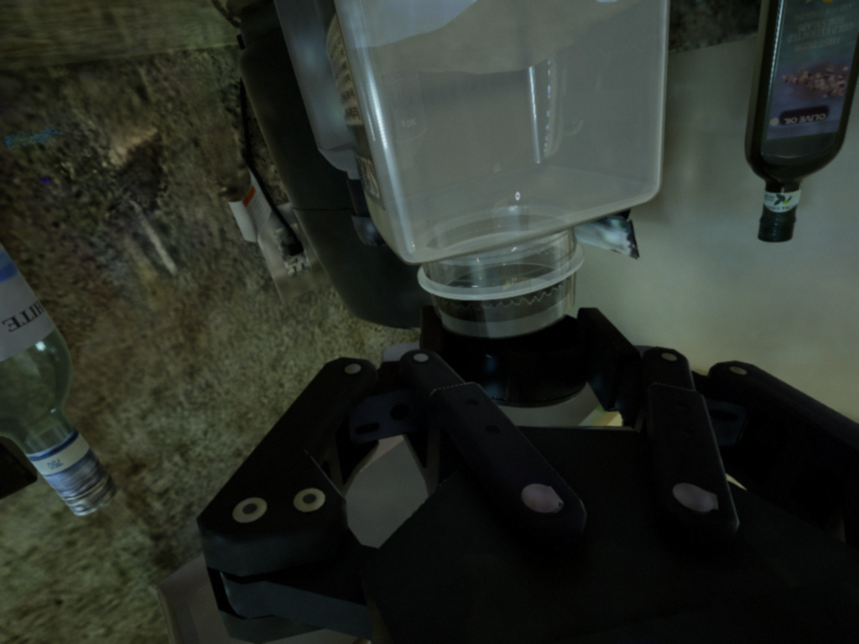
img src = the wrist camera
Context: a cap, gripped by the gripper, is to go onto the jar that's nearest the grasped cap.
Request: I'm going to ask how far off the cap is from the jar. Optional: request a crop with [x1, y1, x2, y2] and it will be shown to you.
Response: [420, 170, 710, 460]
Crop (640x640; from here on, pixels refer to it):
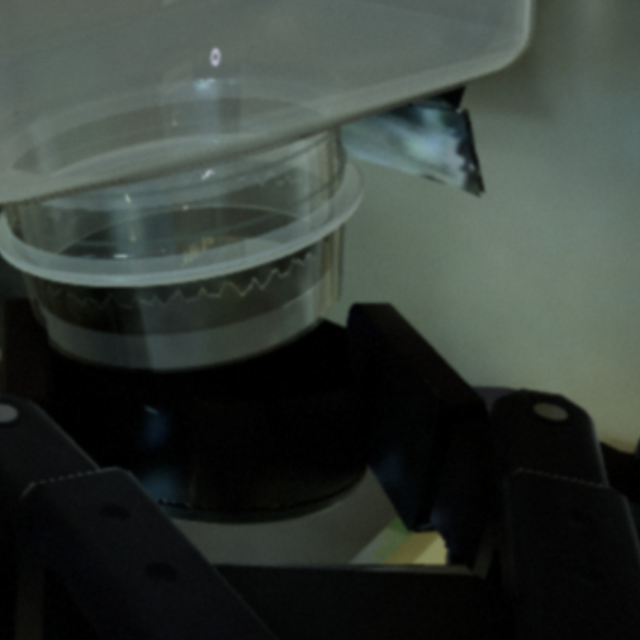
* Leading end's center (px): (206, 339)
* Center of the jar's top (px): (184, 294)
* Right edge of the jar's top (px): (341, 274)
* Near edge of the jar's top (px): (192, 371)
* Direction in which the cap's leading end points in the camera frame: [0.02, -0.95, -0.32]
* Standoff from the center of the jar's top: 8.1 mm
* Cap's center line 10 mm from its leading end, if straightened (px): (213, 391)
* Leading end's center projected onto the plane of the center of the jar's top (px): (201, 296)
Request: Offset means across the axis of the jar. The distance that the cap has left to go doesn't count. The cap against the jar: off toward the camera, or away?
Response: toward the camera
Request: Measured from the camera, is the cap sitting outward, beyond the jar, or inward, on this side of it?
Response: Inward
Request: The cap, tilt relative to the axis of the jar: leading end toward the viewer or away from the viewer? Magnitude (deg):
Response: 10° away
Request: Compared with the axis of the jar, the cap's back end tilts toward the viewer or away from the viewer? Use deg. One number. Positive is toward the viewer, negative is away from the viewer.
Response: 10
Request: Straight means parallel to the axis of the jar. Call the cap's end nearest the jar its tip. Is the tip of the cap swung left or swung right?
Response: It's swung right.
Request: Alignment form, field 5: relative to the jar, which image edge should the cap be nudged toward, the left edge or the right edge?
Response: Left edge
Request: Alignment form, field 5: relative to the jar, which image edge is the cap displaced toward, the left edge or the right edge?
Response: Right edge
